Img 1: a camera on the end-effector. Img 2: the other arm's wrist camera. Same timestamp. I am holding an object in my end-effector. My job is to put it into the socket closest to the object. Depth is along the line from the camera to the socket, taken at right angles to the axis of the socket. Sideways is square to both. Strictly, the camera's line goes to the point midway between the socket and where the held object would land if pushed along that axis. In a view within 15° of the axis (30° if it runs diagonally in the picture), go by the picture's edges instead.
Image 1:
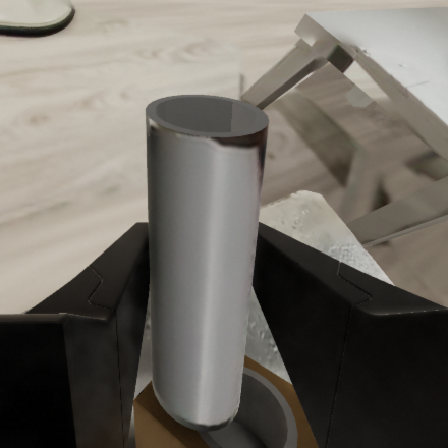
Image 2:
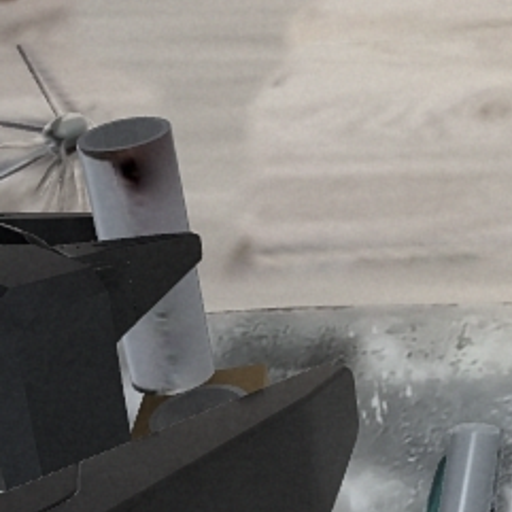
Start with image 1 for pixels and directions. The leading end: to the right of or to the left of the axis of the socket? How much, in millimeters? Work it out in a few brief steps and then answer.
Leading end at [194, 386], socket at [239, 410]
Gap along the axis ≈ 9.8 mm
Pushed straight in, it lands at [193, 405]
Its miss has a component of 46.3 px to the left
Scale that way ≈ 2.8 px/mm
Offset = 46.3 / 2.8 = 16.5 mm
Answer: 16.5 mm left

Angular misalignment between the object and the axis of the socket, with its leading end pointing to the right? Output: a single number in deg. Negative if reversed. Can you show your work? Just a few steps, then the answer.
Leading end at [194, 386]
50 mm back along its center line: [198, 273]
If it were straight, that would be at [196, 272]
The difference has a component of 1.8 px to the right
At about 3.22 px/mm, that's 1.8 / 3.22 = 0.6 mm
Its tail end leans asin(0.6 / 50) = 1° that way, so its leading end points to the left
Answer: -1

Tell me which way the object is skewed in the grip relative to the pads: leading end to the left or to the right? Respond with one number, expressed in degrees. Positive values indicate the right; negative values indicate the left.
0

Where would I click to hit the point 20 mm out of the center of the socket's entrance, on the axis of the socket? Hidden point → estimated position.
[242, 370]

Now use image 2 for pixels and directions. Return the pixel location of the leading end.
[173, 375]

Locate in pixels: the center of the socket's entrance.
[200, 410]

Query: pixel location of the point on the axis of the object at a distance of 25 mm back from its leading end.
[162, 321]

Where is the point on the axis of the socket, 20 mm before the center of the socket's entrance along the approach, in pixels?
[191, 367]

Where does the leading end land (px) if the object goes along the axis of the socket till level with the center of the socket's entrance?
[177, 396]
